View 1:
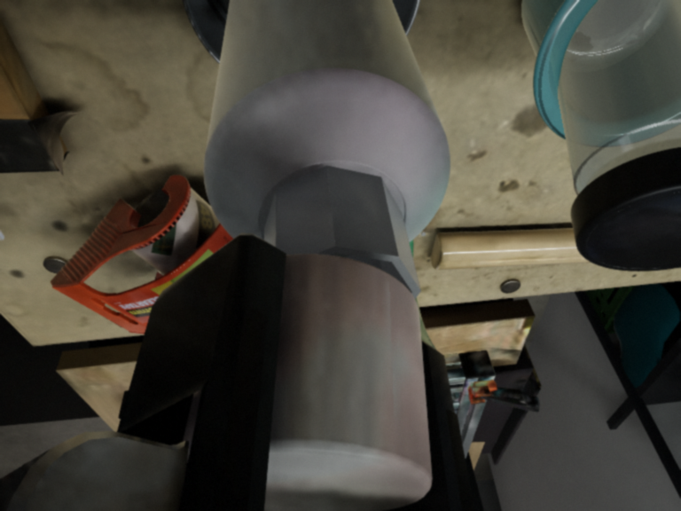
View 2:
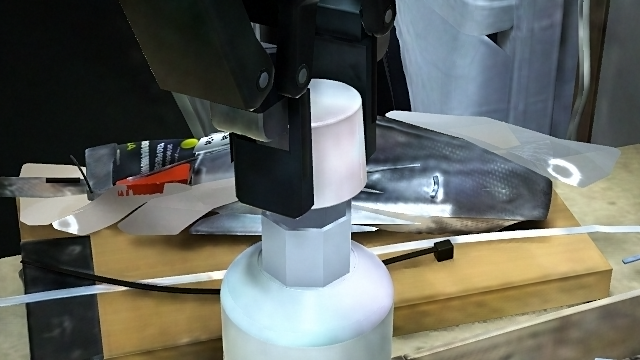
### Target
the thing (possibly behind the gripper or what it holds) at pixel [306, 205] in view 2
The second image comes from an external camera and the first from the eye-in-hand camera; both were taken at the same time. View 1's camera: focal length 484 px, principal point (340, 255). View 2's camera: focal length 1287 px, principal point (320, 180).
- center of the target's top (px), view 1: (342, 300)
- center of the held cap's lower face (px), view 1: (316, 316)
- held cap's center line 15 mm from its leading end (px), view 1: (309, 407)
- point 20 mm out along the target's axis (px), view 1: (354, 413)
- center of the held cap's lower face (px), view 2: (310, 182)
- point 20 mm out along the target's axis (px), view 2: (306, 145)
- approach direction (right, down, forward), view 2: [0.00, 0.83, 0.55]
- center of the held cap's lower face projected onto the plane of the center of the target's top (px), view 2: (310, 195)
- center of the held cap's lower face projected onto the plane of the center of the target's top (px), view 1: (315, 294)
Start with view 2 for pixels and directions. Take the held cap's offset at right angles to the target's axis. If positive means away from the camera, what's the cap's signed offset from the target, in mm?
+4.9 mm
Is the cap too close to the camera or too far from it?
Too far
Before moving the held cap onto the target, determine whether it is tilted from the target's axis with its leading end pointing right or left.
right
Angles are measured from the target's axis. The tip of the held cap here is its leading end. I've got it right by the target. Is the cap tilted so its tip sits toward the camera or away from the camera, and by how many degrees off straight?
Tip toward the camera, 6°
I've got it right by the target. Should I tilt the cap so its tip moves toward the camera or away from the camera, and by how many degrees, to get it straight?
Tip away from the camera, 6°
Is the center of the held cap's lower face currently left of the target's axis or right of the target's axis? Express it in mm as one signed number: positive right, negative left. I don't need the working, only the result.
1.0
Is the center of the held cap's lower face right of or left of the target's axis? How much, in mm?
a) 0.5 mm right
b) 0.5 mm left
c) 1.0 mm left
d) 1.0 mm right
d
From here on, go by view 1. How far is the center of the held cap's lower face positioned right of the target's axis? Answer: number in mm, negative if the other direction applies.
-4.4
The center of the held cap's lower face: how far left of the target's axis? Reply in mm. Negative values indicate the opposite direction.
4.4
